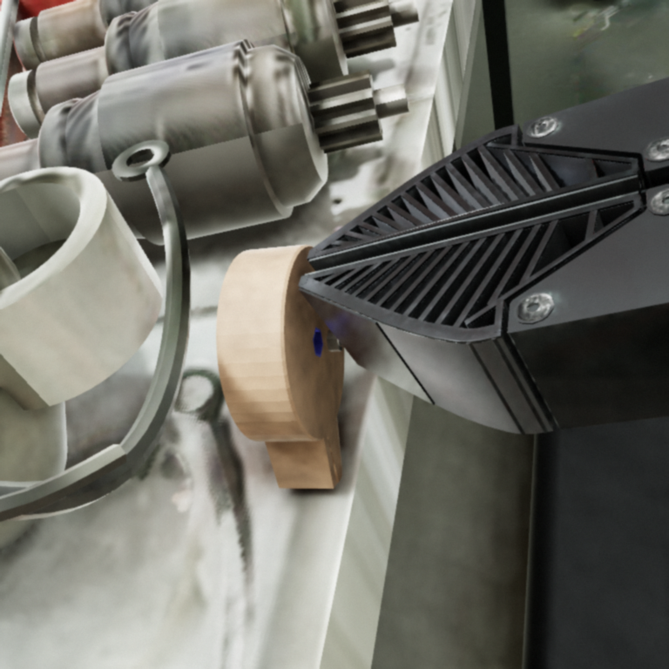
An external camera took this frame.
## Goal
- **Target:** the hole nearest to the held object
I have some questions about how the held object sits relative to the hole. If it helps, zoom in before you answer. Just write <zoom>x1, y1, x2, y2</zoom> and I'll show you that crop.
<zoom>270, 290, 370, 390</zoom>
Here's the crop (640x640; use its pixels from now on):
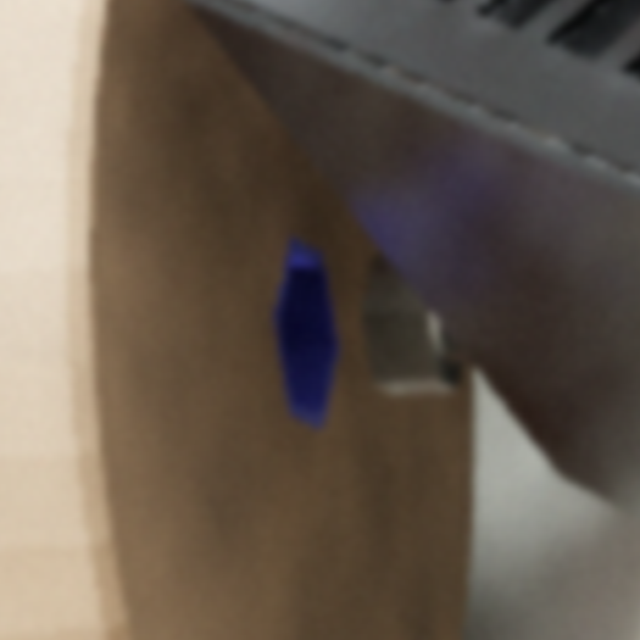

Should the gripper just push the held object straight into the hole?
Yes. It's lined up and straight, so slide it straight in.

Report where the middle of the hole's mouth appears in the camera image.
[307, 333]

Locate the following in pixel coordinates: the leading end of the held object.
[382, 324]

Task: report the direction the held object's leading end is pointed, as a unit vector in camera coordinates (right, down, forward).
[-0.96, 0.04, 0.27]

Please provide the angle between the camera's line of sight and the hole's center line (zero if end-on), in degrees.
72°

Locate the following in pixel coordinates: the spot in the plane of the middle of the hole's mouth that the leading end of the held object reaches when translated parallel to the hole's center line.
[307, 328]

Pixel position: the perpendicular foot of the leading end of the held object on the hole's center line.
[381, 329]
